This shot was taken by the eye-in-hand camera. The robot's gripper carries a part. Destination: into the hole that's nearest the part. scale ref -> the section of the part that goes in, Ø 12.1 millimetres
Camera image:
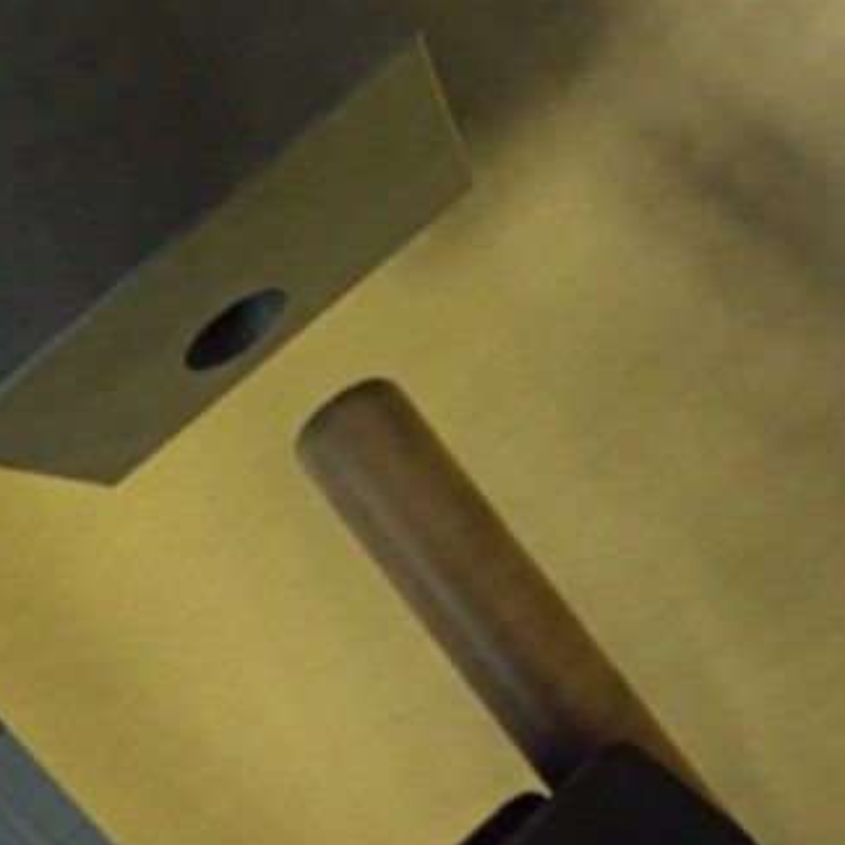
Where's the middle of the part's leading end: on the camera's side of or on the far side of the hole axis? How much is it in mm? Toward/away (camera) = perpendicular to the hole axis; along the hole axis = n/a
camera's side, 6.5 mm

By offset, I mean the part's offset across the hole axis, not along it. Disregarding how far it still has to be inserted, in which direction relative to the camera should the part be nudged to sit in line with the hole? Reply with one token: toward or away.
away

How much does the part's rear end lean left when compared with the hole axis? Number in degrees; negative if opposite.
0

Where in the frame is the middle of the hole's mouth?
[236, 330]

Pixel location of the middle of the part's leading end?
[336, 408]

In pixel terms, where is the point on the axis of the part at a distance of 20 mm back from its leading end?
[469, 580]

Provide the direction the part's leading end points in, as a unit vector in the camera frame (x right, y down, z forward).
[-0.59, -0.75, 0.31]

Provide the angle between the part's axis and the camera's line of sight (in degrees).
75°

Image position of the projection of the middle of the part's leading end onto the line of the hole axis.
[320, 441]

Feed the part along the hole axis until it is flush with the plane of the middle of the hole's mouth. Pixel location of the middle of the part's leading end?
[246, 293]

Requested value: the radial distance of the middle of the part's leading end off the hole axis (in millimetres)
7.2 mm
